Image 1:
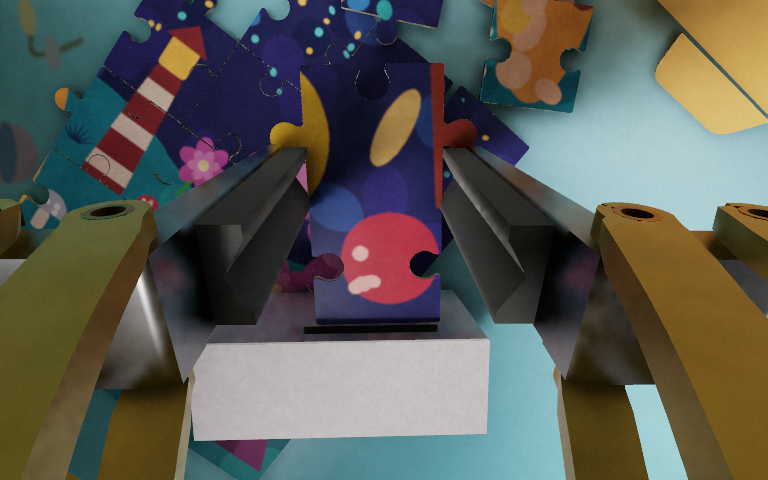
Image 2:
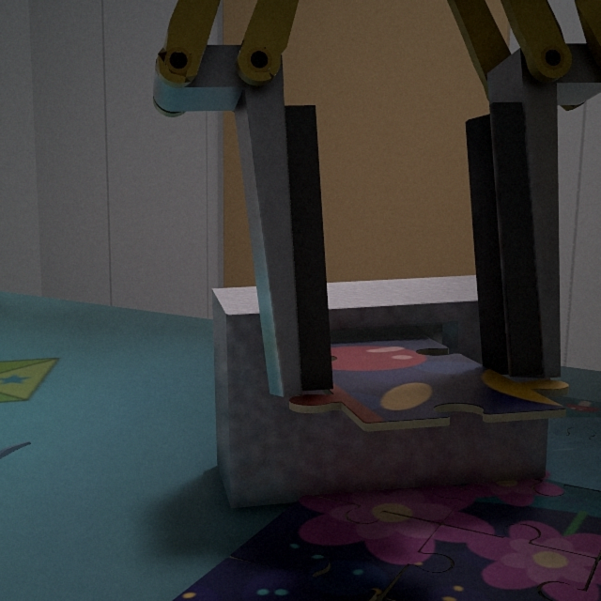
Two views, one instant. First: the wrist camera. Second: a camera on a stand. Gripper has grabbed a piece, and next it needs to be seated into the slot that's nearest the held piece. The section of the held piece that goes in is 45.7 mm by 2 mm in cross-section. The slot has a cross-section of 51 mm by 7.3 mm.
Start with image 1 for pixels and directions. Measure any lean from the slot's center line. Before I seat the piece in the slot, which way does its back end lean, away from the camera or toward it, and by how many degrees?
Toward the camera, by 5 degrees.
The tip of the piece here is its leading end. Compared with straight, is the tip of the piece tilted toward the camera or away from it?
The tip is tilted 5° away from the camera.
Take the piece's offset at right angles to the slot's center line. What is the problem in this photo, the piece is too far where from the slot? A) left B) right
B
